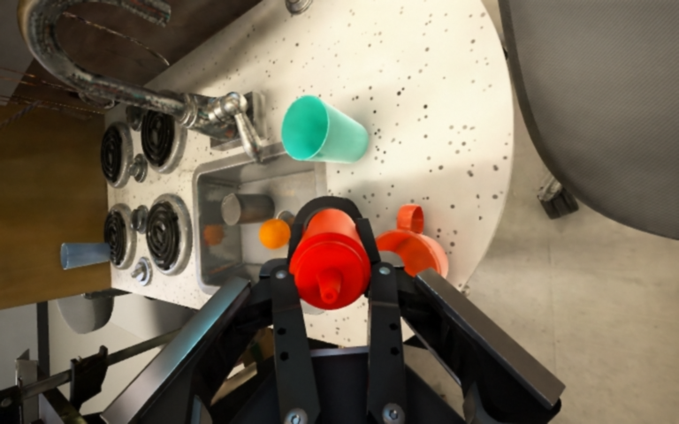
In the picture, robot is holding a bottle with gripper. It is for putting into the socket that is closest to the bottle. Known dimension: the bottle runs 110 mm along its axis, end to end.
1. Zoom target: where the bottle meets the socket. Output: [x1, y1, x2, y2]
[240, 190, 400, 350]
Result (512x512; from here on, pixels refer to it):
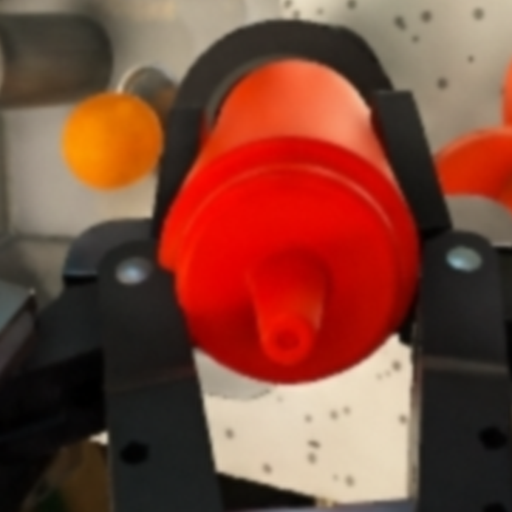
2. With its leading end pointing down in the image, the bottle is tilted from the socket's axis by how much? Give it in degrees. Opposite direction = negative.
-7
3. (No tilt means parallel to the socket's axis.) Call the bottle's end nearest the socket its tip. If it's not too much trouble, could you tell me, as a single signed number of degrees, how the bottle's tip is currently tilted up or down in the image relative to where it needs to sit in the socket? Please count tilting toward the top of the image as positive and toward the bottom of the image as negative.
+7°
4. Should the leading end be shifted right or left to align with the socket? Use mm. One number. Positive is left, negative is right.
0.9
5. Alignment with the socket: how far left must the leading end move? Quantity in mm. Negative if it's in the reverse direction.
0.9
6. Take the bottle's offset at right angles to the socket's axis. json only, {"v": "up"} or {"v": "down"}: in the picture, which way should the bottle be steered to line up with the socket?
{"v": "down"}
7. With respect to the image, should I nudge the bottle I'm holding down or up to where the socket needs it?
down
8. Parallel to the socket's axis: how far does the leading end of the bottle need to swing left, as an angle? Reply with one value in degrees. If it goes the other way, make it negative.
0
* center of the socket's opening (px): (287, 137)
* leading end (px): (294, 134)
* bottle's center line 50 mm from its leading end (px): (313, 199)
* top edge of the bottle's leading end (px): (295, 58)
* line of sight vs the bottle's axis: 13 degrees
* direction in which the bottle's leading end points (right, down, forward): [-0.09, -0.15, 0.98]
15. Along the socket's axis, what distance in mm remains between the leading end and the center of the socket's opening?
Hard to tell from nearly end-on: probably 13 to 36 mm. A side view would settle it.
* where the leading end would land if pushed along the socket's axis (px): (290, 127)
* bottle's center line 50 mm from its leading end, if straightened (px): (311, 162)
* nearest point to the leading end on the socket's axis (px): (290, 144)
